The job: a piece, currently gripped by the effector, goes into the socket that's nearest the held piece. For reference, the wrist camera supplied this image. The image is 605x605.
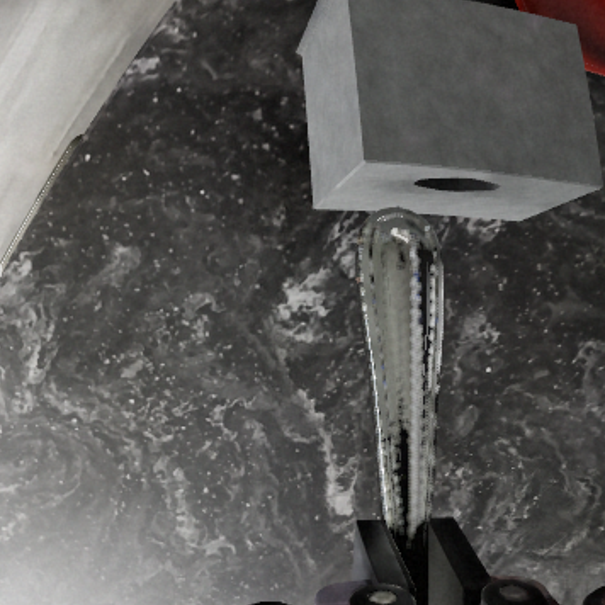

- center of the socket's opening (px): (457,184)
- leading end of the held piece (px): (396,208)
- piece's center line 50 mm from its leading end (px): (405,409)
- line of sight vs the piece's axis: 68 degrees
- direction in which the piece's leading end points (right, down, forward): [-0.01, -1.00, 0.01]
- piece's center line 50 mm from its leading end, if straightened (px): (407,410)
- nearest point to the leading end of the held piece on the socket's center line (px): (460,208)
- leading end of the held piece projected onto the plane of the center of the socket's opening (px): (394,184)

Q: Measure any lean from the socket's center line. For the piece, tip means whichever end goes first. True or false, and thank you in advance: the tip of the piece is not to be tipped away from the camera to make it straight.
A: True

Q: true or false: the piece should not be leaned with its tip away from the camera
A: true
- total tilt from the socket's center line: 7 degrees
